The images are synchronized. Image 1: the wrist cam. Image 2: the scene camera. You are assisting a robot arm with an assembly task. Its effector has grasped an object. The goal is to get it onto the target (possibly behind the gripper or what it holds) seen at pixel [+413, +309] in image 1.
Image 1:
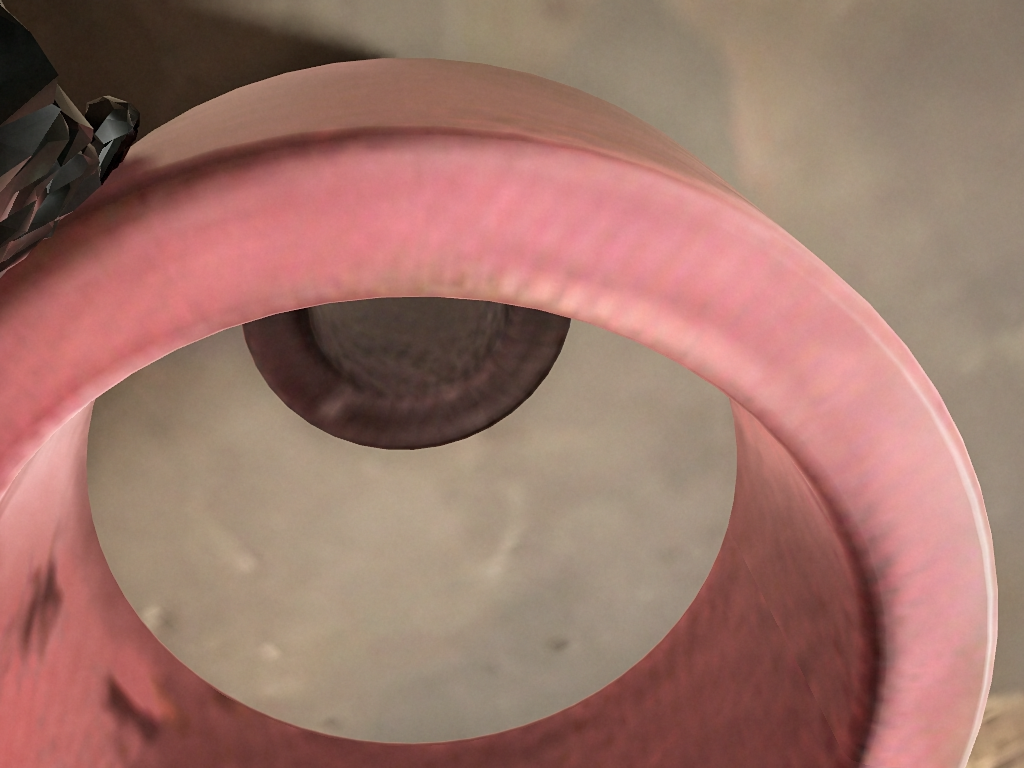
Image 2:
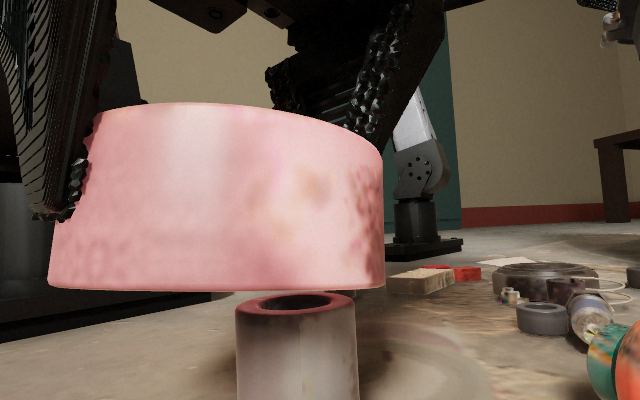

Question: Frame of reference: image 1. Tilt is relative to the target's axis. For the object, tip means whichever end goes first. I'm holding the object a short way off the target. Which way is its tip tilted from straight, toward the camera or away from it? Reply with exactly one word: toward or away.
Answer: away

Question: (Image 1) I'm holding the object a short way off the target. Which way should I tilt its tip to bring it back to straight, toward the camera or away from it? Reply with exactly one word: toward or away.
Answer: toward

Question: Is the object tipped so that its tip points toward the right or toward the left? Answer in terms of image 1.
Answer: Its tip points toward the right.

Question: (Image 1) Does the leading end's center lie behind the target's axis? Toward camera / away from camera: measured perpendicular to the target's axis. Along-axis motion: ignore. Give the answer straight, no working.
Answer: Yes

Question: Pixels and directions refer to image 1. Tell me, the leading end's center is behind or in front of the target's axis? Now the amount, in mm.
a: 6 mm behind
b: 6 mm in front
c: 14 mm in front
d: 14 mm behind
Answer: d
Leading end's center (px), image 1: (420, 489)
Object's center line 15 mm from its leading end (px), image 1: (420, 594)
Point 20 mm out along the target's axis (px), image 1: (444, 432)
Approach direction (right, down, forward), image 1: [-0.18, -0.46, 0.87]
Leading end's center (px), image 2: (231, 284)
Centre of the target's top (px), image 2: (295, 301)
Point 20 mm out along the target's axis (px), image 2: (291, 216)
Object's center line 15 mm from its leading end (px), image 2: (235, 220)
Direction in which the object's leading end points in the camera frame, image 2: [-0.01, 0.98, -0.19]
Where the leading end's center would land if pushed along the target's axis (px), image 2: (232, 306)
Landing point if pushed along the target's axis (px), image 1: (414, 459)
